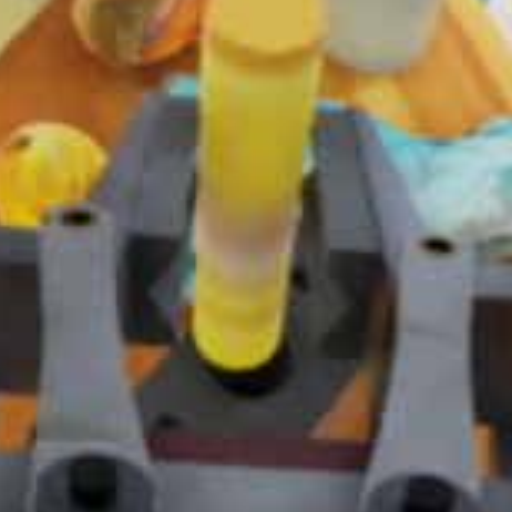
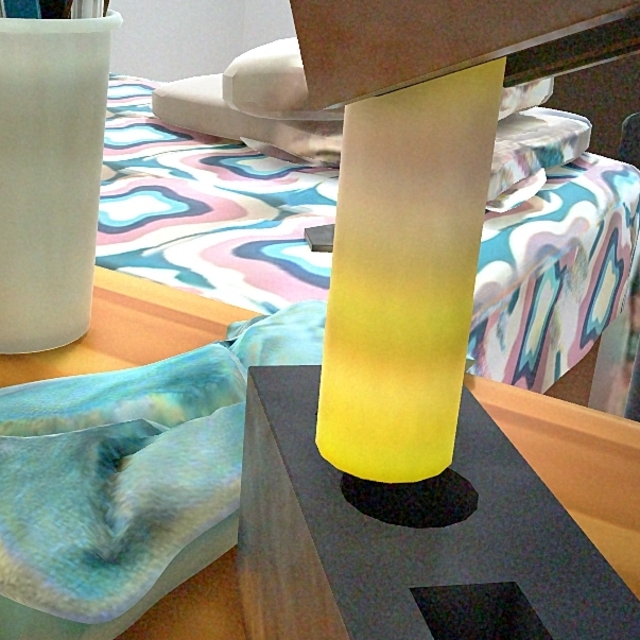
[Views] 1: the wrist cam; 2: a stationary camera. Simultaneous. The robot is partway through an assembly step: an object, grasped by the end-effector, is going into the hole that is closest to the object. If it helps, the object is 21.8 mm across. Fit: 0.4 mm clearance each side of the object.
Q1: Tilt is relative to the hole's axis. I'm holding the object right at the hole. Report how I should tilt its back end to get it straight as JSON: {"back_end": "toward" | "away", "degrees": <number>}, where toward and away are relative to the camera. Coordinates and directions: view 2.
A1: {"back_end": "away", "degrees": 2}
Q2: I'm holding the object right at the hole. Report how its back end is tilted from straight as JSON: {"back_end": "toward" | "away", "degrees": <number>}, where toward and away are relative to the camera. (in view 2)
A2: {"back_end": "toward", "degrees": 2}
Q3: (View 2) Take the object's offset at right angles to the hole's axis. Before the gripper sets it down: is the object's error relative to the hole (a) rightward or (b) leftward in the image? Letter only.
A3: b
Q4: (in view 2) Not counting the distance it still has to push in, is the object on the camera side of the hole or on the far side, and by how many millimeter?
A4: On the camera side, 1.5 mm.
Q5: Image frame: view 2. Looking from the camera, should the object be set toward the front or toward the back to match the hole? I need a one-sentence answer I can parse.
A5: It should be set toward the back.
